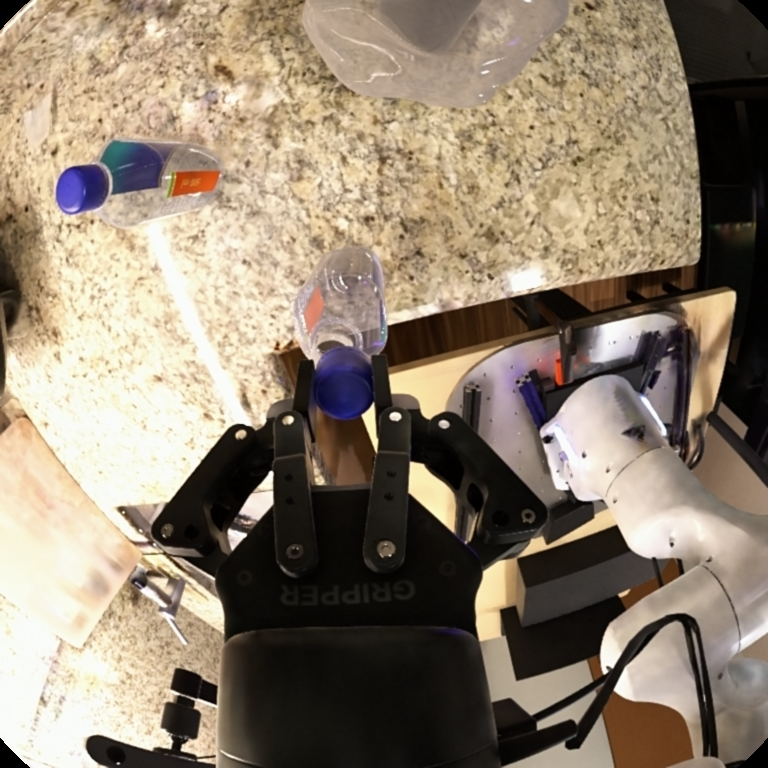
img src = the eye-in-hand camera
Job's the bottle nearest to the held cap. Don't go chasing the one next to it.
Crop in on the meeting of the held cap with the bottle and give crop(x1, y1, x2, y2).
crop(280, 300, 420, 440)
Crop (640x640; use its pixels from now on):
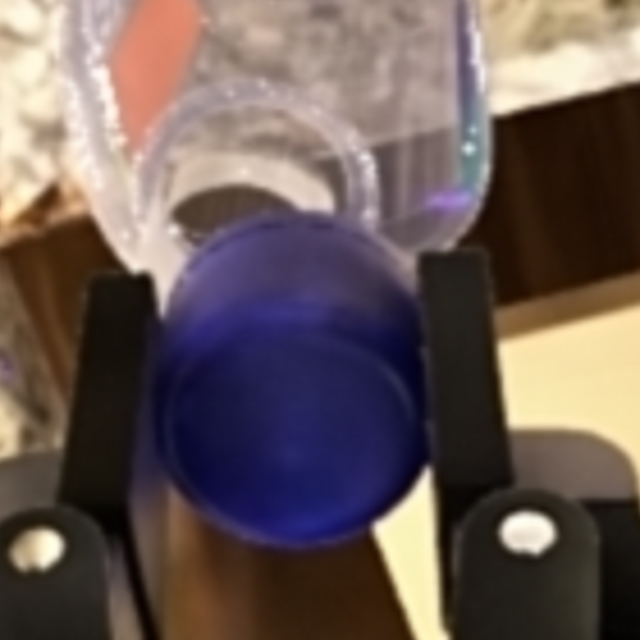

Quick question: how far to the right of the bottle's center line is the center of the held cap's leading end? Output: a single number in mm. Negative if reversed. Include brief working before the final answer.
Leading end at (297, 331), bottle at (239, 263)
Gap along the axis ≈ 15.6 mm
Pushed straight on, it lands at (306, 267)
Its miss has a component of 67.3 px to the right
Scale that way ≈ 8.18 px/mm
Offset = 67.3 / 8.18 = 8.2 mm
Final answer: 8.2

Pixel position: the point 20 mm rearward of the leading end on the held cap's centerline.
(294, 421)

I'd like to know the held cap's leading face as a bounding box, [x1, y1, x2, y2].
[163, 207, 432, 447]

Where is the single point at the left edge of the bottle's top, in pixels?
(136, 246)

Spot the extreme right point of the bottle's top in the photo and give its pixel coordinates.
(341, 281)

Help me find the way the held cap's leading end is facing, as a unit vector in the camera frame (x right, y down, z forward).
[-0.08, -0.49, 0.87]

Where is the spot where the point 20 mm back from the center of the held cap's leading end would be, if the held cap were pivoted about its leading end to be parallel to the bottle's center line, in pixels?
(285, 428)

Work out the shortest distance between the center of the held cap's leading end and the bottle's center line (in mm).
8.3 mm
